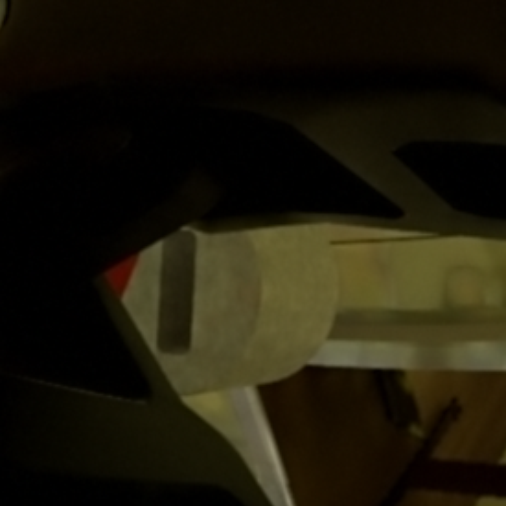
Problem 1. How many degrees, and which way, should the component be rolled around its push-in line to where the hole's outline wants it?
13.8° counterclockwise.
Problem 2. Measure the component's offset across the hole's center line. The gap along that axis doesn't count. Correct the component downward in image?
Yes
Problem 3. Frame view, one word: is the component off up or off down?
up
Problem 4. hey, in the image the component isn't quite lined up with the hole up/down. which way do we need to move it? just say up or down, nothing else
down
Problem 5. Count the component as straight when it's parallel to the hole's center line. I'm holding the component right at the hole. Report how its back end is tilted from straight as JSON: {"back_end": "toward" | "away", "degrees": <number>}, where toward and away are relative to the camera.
{"back_end": "toward", "degrees": 7.0}
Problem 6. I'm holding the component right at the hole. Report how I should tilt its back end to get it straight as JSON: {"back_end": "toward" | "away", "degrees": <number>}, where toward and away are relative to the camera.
{"back_end": "away", "degrees": 7.0}
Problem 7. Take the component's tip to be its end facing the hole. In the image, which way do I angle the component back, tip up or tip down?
Tip up
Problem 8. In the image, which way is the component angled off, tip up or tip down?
Tip down
